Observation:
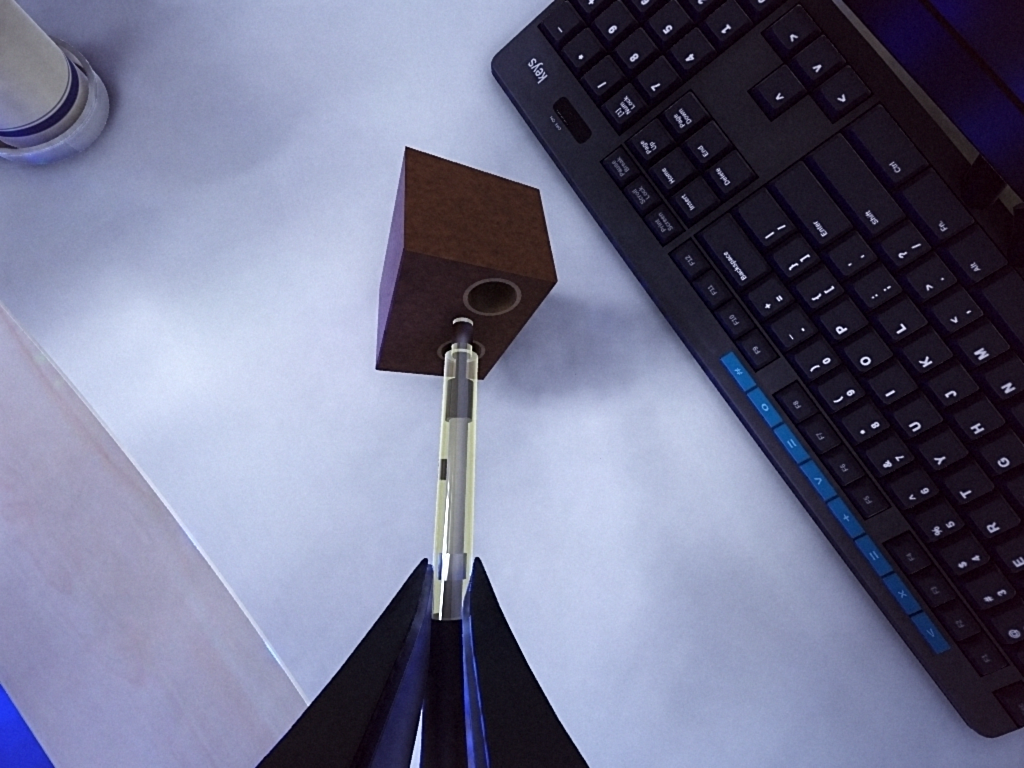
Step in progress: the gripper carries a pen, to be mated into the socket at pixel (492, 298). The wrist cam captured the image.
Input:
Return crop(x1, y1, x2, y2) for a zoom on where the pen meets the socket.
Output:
crop(380, 230, 580, 430)
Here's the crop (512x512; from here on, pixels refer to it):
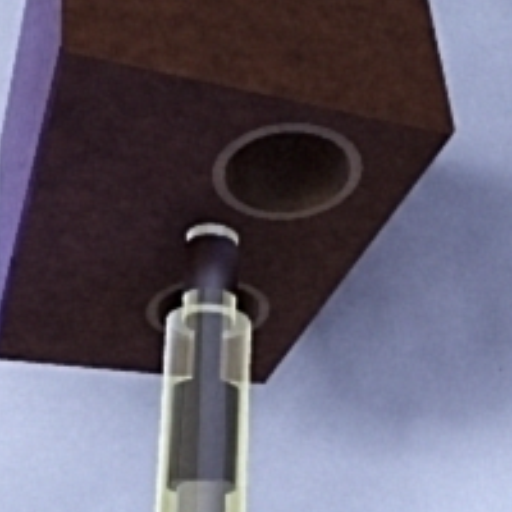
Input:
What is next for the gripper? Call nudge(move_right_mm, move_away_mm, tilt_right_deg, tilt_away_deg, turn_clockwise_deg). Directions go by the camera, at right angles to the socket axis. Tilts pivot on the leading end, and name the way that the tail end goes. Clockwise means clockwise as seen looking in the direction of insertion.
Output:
nudge(9.3, -9.0, 6, -5, 0)
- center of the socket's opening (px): (287, 174)
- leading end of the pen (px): (212, 236)
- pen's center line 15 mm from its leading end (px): (207, 351)
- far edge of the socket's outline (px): (288, 212)
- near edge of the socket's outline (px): (286, 131)
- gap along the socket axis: 1.4 mm
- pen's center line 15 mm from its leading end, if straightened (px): (219, 346)
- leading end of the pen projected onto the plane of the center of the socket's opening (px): (211, 227)
